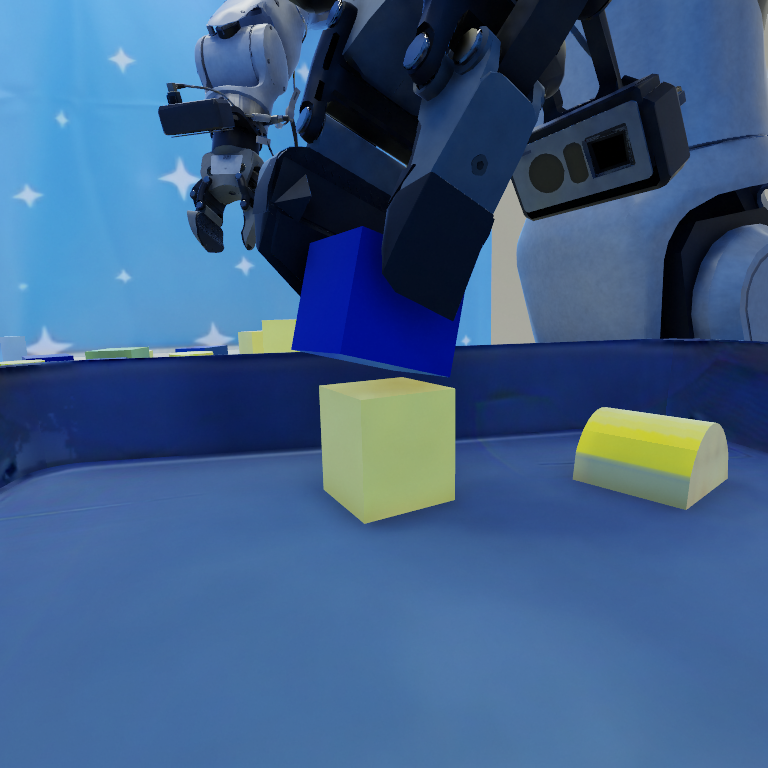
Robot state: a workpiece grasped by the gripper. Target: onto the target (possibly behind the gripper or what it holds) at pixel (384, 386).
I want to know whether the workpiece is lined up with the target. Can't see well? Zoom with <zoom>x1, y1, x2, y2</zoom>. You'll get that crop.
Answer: <zoom>250, 160, 540, 450</zoom>
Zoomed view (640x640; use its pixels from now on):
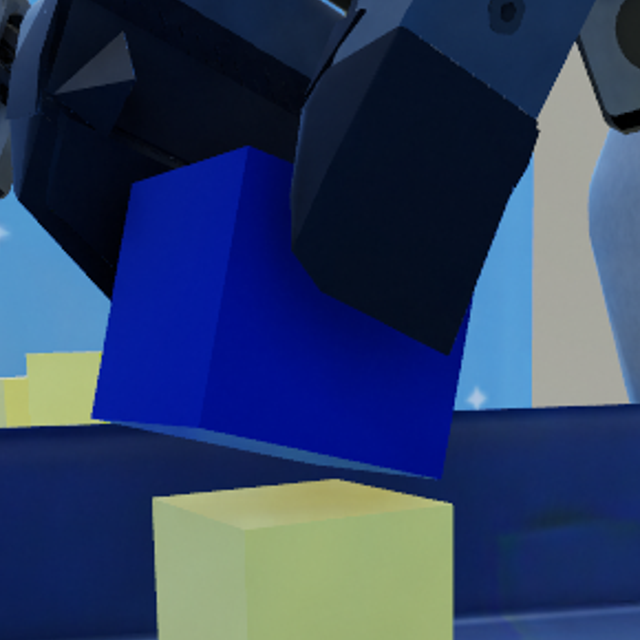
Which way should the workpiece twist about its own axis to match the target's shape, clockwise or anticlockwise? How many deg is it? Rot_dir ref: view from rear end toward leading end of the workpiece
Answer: clockwise, 6°
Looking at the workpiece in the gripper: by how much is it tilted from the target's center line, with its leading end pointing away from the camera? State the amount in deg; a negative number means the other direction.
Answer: -9
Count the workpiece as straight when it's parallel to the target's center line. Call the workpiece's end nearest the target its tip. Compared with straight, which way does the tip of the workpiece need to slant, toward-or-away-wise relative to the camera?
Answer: Away from the camera
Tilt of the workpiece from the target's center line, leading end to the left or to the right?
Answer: left
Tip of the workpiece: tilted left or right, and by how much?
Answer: Left by 12°
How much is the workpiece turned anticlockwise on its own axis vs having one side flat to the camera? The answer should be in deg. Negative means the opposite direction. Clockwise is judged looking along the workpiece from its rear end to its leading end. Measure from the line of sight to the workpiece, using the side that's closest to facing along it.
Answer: 34
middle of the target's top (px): [296, 500]
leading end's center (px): [265, 449]
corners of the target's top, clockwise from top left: [149, 497], [335, 479], [455, 502], [243, 528]
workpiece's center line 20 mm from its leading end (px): [292, 291]
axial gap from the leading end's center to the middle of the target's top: 7 mm
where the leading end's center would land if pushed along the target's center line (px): [266, 501]
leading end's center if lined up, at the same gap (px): [294, 448]
